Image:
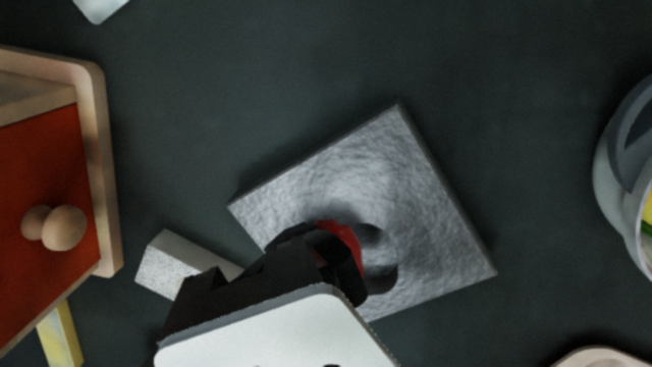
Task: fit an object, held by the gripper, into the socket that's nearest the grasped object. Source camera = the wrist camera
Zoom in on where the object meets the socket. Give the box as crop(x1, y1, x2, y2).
crop(200, 87, 480, 367)
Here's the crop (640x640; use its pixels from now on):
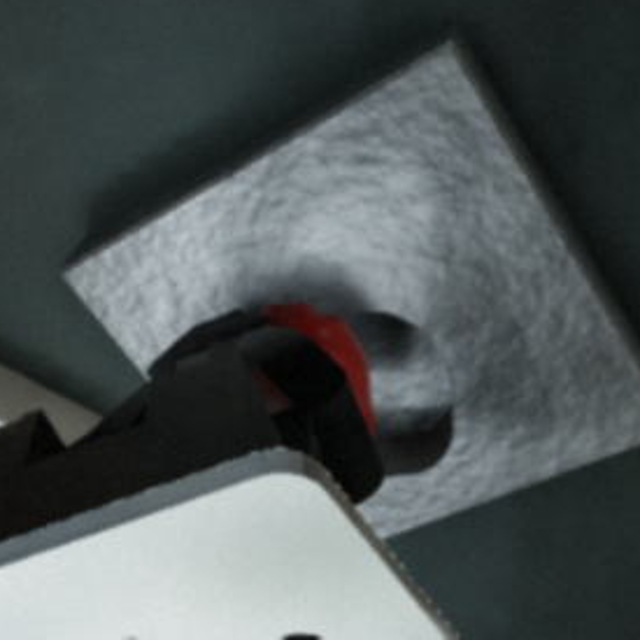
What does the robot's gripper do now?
Tilt the object's rear end 7° left, pivoting on its leading end. Move the object 20.3 mm right and 4.2 mm away from the camera. Then slide it straight in.
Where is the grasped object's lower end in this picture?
[272, 394]
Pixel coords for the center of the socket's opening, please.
[352, 401]
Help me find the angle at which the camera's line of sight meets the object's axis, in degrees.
37°
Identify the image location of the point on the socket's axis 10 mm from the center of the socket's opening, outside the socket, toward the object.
[349, 426]
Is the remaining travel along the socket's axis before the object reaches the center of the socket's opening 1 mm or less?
No
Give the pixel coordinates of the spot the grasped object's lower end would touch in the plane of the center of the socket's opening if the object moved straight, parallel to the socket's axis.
[278, 371]
